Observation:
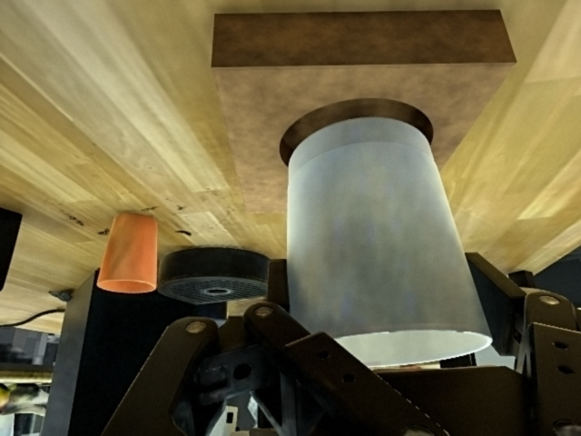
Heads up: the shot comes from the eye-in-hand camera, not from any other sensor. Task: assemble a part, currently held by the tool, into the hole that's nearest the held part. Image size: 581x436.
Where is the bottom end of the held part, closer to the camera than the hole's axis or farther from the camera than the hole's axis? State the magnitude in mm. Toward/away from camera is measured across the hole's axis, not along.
Farther, 4 mm
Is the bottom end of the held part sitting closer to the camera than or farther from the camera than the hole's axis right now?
Farther
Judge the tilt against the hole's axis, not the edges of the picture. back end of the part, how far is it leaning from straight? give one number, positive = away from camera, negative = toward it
-5.0°
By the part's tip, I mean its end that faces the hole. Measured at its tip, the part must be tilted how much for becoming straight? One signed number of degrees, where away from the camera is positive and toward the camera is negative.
-5.0°
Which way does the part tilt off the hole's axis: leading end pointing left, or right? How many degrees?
Left, 1.7 degrees
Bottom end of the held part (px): (357, 163)
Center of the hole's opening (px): (354, 148)
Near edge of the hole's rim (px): (349, 99)
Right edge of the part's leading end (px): (429, 152)
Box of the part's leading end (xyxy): [288, 115, 428, 199]
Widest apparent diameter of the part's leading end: 143 px
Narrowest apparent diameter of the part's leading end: 81 px
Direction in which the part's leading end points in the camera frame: [-0.04, -0.88, 0.47]
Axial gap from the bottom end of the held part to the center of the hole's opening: 6 mm
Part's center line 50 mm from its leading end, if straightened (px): (368, 269)
